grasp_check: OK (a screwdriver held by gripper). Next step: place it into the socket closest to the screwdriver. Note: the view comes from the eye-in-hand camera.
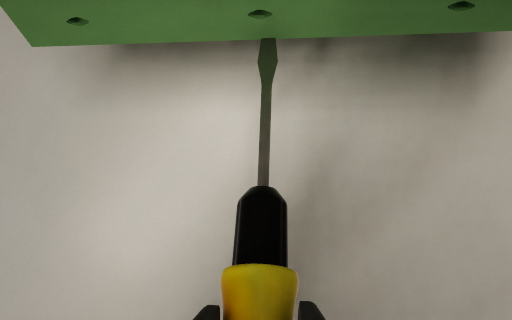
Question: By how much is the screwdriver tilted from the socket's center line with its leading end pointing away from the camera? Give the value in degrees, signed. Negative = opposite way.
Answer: -1
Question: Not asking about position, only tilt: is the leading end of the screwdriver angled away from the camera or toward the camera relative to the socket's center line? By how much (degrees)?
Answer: toward, 1°
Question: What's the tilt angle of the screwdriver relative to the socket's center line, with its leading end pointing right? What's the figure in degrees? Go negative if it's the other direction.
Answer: -1
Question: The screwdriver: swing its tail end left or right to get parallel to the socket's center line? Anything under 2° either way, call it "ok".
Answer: ok
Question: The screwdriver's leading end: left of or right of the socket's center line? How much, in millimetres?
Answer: right, 3 mm
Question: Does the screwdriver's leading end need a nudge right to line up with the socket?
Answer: no
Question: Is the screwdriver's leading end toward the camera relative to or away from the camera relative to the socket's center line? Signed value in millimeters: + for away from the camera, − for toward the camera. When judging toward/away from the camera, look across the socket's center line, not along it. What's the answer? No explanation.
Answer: 7
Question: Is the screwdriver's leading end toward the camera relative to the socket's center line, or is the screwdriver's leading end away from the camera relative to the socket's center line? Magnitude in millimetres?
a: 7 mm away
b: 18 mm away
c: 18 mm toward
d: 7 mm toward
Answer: a
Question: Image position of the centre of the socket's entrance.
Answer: [260, 14]
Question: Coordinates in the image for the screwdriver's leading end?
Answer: [268, 38]
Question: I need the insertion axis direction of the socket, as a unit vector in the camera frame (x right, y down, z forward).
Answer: [0.06, -0.89, 0.45]
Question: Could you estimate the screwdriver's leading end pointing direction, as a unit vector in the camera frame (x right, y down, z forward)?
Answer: [0.04, -0.90, 0.43]
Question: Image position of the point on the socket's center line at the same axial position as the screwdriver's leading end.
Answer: [259, 20]
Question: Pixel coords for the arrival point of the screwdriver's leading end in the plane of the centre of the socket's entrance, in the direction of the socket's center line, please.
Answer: [268, 32]
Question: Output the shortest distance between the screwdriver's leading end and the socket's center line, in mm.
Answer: 8 mm
